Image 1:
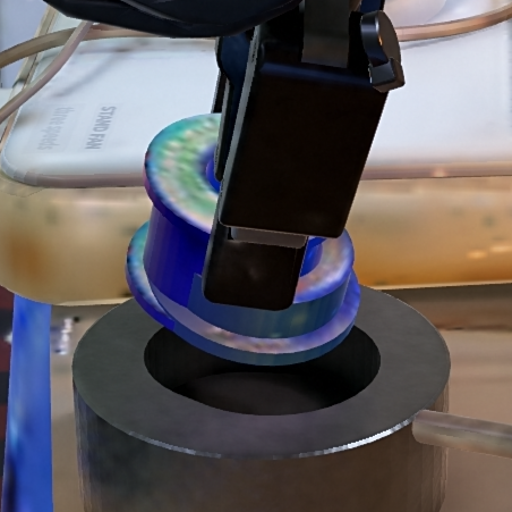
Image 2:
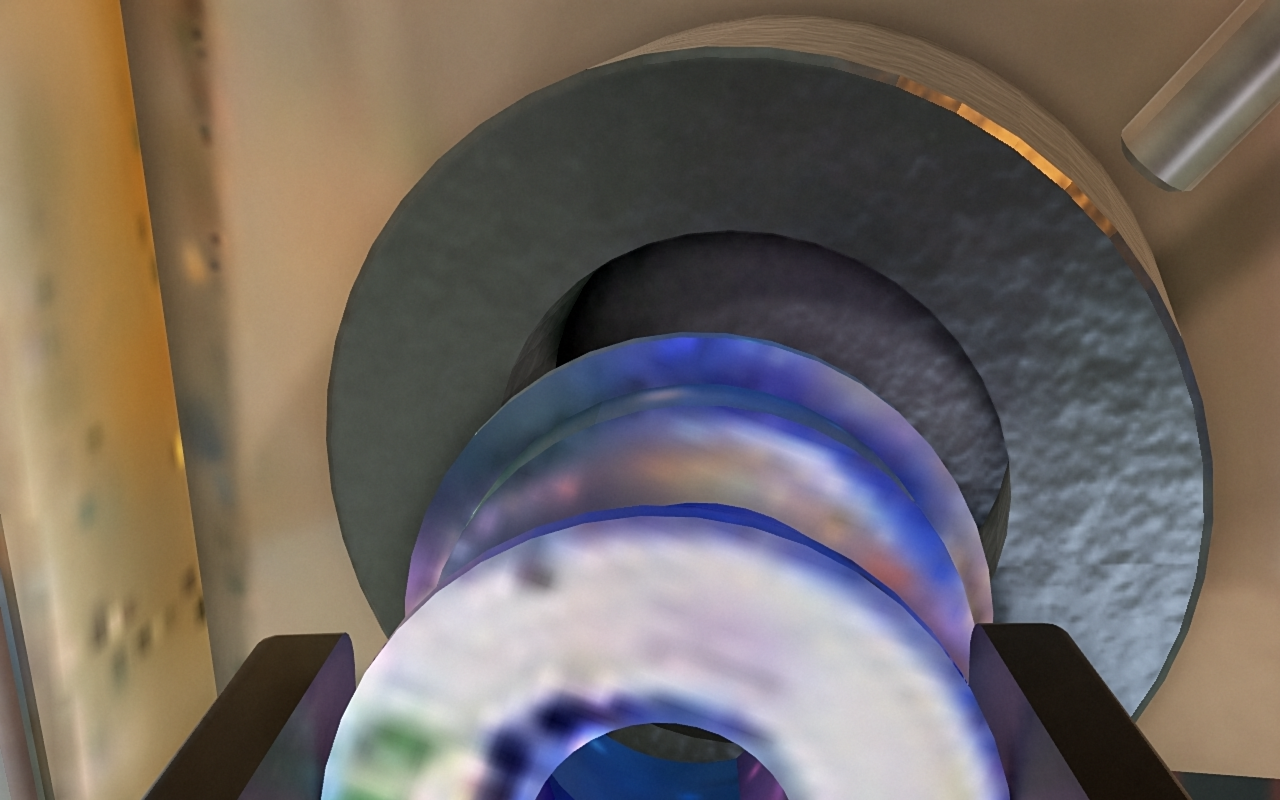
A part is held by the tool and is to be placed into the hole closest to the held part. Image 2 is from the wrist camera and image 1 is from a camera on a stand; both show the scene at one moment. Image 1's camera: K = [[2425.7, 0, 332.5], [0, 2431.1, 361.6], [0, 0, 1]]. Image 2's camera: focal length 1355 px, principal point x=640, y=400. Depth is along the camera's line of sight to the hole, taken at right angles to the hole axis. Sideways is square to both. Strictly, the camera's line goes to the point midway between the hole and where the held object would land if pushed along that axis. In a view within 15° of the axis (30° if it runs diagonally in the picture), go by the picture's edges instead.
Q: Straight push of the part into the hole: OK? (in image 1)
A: No. Tilt the part's back end 12 degrees to the left and 13 degrees away from the viewer, pivoting on its leading end. Shift the part 5.1 mm to the right and 0.7 mm toward the viewer. Then push it straight in.
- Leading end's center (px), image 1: x=240, y=288
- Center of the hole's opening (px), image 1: x=261, y=357
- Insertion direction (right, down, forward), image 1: [0.00, 0.87, 0.50]
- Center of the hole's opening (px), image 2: x=732, y=506
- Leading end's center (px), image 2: x=686, y=637
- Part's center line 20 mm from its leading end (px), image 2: x=683, y=716
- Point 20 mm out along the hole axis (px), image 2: x=690, y=594
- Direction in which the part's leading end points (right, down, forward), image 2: [0.04, -0.14, 0.99]
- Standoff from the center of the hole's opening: 19.4 mm
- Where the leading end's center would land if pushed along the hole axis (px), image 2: x=726, y=548
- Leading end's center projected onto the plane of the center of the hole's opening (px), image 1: x=241, y=356

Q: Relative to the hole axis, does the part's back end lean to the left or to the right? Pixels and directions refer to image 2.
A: Right

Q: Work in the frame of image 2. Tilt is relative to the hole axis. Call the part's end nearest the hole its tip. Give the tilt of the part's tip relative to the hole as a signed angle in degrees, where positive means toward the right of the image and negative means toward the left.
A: -7°
